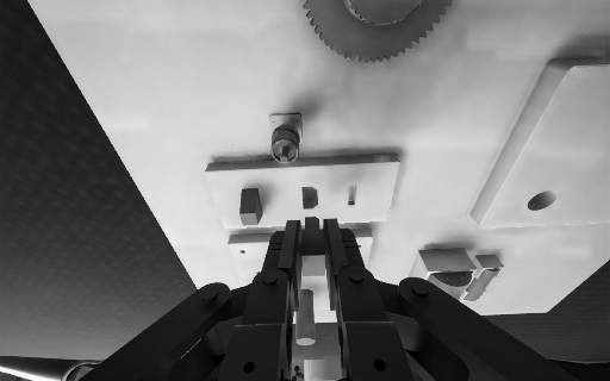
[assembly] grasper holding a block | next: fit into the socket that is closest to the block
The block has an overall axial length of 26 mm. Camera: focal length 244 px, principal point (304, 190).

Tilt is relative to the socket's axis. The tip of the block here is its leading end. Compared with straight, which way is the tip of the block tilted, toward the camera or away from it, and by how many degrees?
Toward the camera, 6°

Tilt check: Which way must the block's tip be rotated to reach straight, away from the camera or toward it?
The tip must be rotated 6° away from the camera.

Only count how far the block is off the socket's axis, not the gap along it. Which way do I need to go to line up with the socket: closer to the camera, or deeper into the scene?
Closer to the camera.

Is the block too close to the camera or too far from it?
Too far

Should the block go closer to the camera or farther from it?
Closer
